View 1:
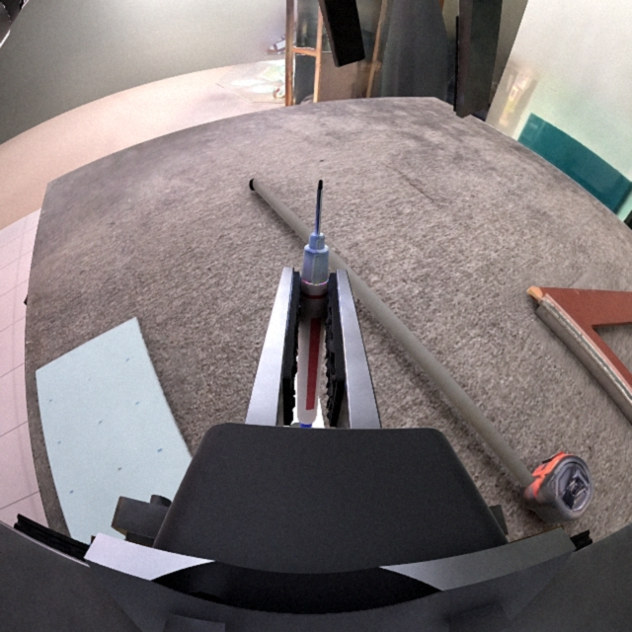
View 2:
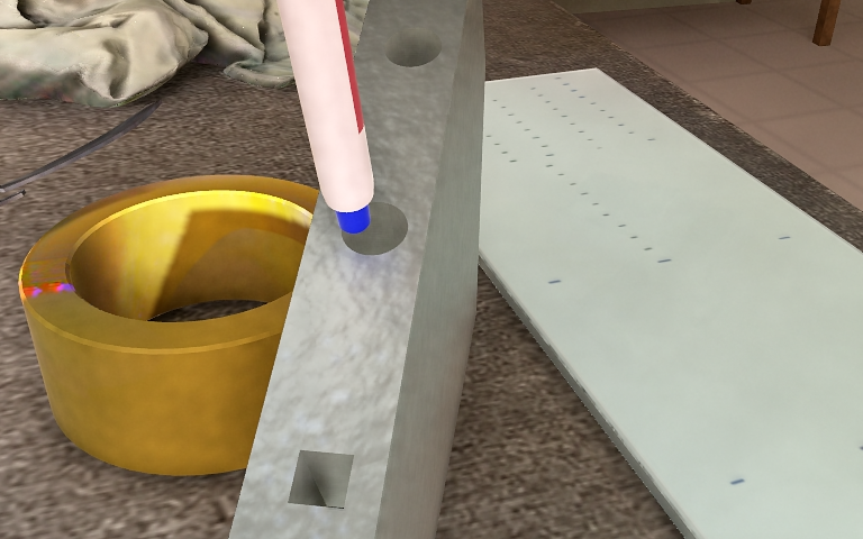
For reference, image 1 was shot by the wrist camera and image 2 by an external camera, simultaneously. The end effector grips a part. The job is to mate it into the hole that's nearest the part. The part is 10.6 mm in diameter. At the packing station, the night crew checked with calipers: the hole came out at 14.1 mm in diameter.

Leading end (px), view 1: (306, 426)
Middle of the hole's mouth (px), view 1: (299, 431)
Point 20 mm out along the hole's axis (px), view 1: (300, 406)
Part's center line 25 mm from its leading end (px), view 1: (307, 397)
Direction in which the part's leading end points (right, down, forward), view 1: [-0.05, 0.81, 0.58]
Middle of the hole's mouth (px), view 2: (374, 228)
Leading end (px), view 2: (355, 223)
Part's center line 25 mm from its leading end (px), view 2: (336, 131)
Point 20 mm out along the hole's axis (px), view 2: (360, 164)
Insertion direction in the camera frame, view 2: [0.09, 0.58, 0.81]
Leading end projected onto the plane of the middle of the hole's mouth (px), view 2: (357, 231)
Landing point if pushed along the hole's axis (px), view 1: (306, 429)
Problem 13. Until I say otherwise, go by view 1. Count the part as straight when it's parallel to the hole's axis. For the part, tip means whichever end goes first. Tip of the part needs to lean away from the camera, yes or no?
No
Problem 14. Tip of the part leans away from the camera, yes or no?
Yes
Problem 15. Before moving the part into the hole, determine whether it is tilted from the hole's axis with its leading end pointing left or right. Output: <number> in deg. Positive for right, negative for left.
-1
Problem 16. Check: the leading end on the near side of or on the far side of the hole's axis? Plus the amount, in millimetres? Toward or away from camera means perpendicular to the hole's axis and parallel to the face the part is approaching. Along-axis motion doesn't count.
1.6 mm to the far side
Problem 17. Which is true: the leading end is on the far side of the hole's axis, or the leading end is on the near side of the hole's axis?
Far side
